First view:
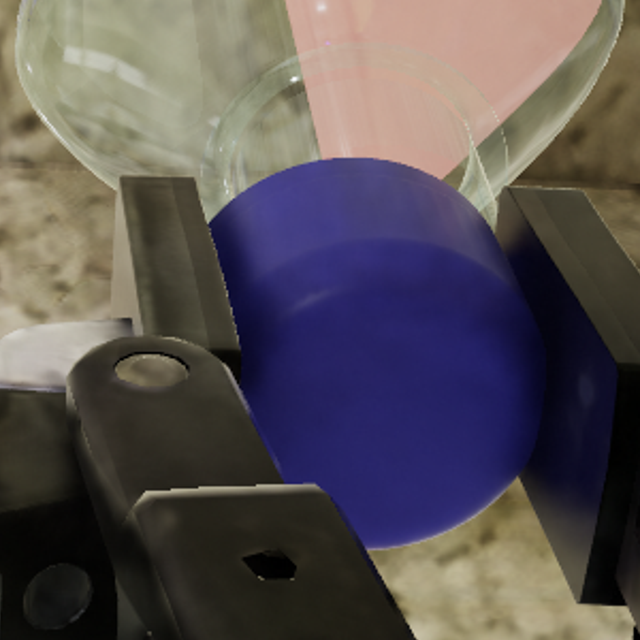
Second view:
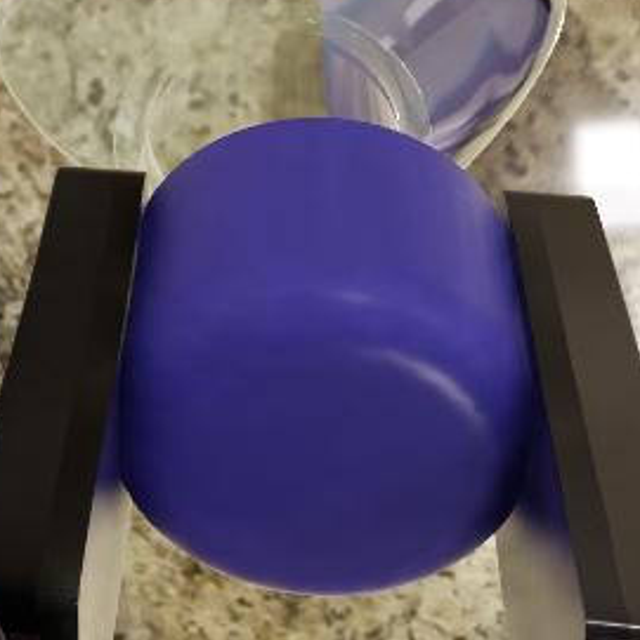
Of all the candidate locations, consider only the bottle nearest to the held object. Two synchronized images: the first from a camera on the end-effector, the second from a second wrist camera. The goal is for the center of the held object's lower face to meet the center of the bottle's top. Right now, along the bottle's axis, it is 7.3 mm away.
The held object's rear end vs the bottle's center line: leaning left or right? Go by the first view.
right

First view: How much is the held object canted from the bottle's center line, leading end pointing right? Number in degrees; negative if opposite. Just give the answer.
-3

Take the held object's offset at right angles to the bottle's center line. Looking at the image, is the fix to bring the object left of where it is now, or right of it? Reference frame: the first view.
The fix is to bring it right.

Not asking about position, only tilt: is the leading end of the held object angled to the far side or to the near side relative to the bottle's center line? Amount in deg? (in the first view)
far side, 6°

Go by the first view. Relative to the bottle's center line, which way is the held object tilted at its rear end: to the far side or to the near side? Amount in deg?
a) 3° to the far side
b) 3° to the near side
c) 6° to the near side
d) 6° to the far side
c
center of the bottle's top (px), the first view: [372, 257]
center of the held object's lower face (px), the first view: [340, 306]
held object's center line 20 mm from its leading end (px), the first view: [378, 422]
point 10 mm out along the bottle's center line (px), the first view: [388, 317]
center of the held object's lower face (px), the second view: [319, 273]
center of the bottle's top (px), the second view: [271, 229]
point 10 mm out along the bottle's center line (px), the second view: [269, 298]
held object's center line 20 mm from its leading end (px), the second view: [320, 473]
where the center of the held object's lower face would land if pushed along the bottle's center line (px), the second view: [317, 224]
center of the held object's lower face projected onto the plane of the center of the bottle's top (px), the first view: [330, 262]

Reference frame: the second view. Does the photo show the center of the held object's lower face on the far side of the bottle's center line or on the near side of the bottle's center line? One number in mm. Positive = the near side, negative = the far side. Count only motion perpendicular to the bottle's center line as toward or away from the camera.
0.6

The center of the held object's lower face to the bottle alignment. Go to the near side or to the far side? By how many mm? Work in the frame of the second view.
far side, 0.6 mm

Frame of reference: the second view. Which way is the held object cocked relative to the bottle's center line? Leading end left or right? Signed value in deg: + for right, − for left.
1
